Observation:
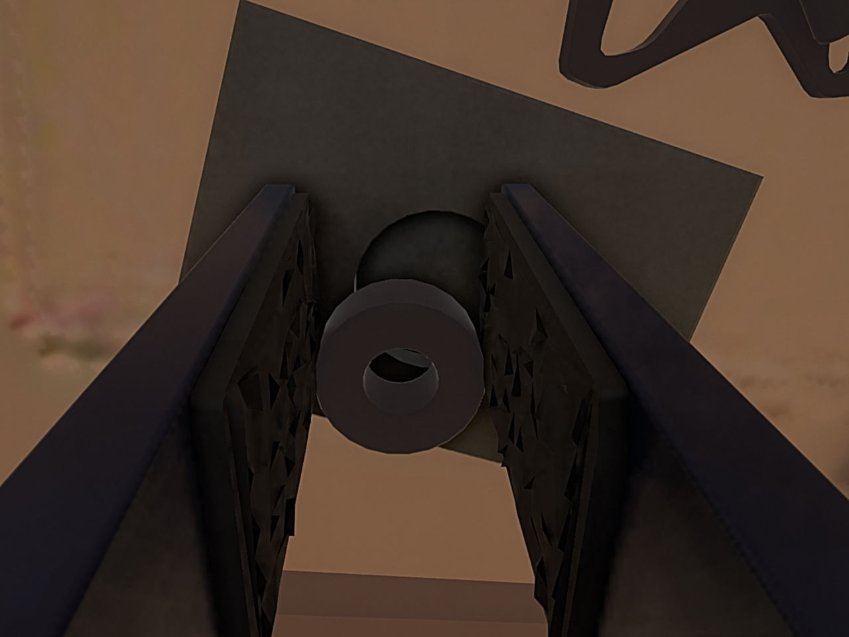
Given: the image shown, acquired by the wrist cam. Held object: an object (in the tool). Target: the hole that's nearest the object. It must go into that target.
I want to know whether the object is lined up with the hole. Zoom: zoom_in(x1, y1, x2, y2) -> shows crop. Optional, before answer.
zoom_in(200, 130, 600, 530)
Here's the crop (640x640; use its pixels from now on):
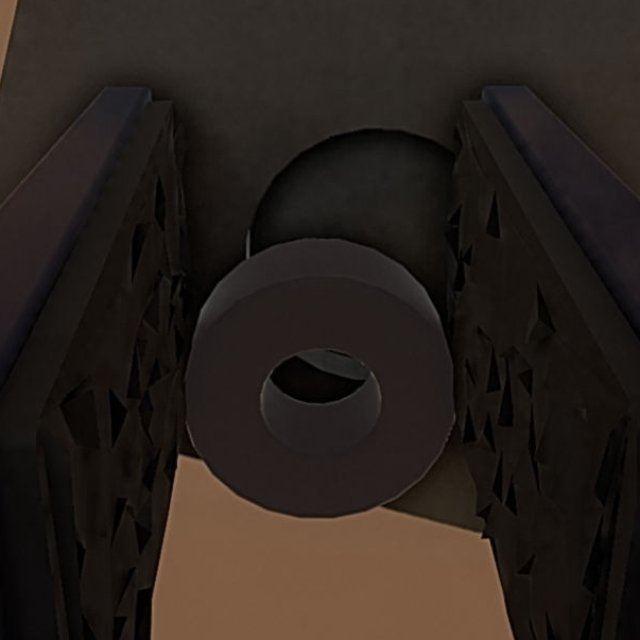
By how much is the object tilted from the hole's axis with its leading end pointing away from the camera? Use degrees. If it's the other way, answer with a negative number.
-6.1
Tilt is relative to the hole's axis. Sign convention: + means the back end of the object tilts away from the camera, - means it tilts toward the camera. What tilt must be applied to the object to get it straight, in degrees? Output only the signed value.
-6.1
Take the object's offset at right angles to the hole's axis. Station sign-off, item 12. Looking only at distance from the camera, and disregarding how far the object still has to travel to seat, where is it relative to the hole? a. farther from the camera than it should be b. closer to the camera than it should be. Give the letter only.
a
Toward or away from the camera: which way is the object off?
Away from the camera
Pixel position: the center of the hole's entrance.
(376, 258)
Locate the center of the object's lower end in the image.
(319, 353)
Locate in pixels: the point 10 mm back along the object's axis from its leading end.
(321, 406)
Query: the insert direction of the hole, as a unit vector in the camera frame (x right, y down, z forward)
[-0.05, -0.29, 0.95]
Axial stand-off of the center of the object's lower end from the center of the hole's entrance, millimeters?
4 mm
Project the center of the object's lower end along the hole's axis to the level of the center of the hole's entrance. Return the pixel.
(318, 340)
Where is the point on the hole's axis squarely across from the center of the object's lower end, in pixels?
(379, 269)
